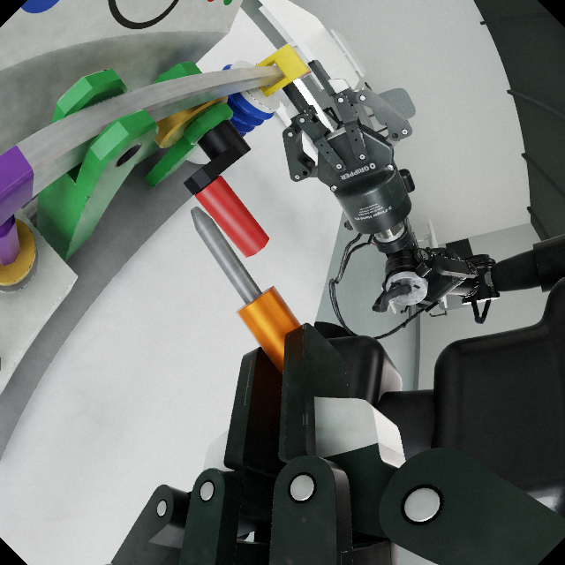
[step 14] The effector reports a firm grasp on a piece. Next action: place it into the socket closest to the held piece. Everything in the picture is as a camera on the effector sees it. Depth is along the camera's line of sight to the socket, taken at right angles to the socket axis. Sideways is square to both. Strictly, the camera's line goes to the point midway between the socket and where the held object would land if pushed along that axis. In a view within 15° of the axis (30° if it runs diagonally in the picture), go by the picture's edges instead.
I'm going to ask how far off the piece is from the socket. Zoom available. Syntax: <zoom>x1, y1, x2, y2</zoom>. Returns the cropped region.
<zoom>50, 100, 290, 340</zoom>
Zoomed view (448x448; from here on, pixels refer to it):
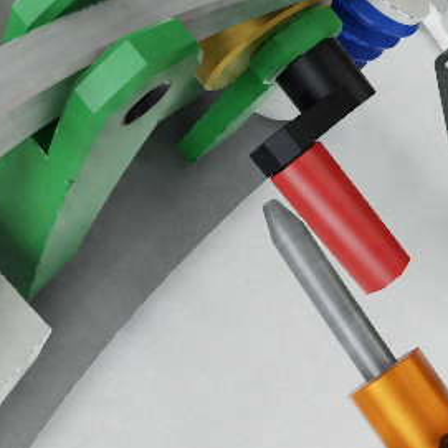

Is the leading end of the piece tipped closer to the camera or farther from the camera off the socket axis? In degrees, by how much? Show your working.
If it were straight, the piece would be seen about 95° from end-on
It's seen about 70° from end-on
Its tail end leans 95 - 70 = 25° closer to the camera, so its leading end points farther from the camera
So: Farther, 25°

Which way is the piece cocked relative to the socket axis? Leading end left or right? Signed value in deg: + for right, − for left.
7

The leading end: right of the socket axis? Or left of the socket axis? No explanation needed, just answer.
Right
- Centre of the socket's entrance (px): (146, 103)
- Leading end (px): (269, 204)
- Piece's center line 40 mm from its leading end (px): (407, 407)
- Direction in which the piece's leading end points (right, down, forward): [-0.56, -0.82, -0.07]
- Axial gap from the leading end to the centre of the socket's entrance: 26.5 mm
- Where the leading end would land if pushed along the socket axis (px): (171, 83)
